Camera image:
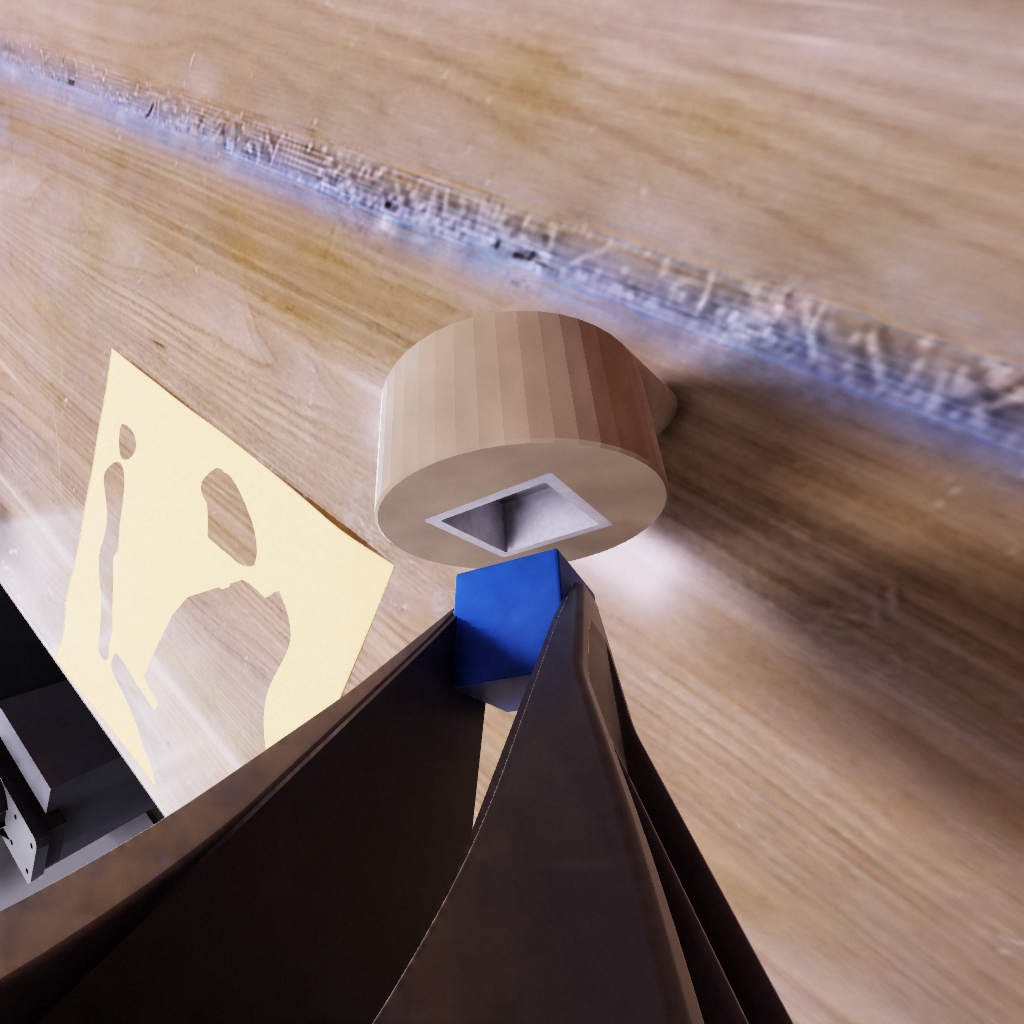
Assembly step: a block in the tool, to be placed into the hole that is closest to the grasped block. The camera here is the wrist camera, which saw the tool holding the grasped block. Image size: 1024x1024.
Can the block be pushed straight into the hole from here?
No. Swing the block's back end 3° right and 10° away from the camera, pivoting on its leading end. Twist it 7° counterclockwise, as seen from its back end. Shift the block 5.0 mm towards the camera. Then guide it straight in.
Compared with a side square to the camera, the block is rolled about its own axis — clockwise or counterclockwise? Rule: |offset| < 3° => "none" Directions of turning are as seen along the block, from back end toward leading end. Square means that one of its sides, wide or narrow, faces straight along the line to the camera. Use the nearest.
Counterclockwise
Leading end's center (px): [528, 583]
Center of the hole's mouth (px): [522, 522]
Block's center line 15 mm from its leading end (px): [530, 645]
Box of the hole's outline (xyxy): [440, 482, 599, 552]
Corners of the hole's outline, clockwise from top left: [440, 520], [545, 482], [599, 524], [506, 552]
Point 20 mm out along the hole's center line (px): [530, 603]
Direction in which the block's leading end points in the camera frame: [-0.02, -0.81, 0.59]
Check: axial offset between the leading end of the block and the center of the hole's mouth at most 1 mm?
No
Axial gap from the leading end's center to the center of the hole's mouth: 13.9 mm
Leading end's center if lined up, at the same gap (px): [527, 577]
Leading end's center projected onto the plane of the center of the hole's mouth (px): [523, 530]
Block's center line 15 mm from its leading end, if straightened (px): [533, 648]
